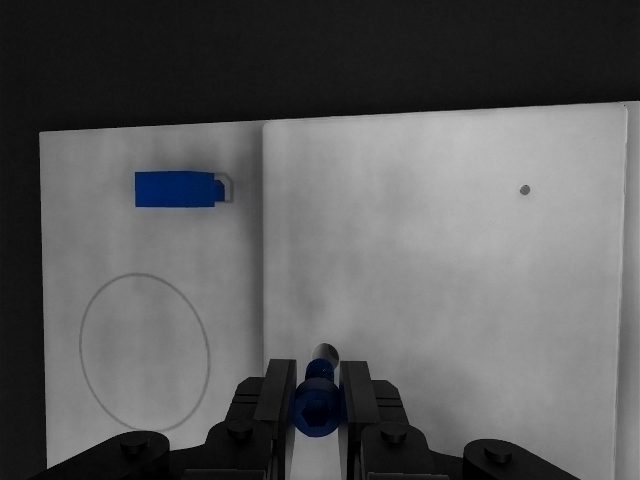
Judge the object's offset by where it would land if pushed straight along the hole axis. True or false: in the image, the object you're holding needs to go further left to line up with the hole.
True
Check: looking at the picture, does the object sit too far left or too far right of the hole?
Too far right
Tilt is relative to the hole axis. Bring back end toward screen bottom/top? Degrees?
Toward screen top, 6°
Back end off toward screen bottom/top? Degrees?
Toward screen bottom, 6°
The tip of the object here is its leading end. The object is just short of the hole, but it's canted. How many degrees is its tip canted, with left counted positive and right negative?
+21°
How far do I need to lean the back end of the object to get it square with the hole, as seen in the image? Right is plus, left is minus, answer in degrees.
-21°
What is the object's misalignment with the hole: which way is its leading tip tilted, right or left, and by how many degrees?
Left, 21 degrees
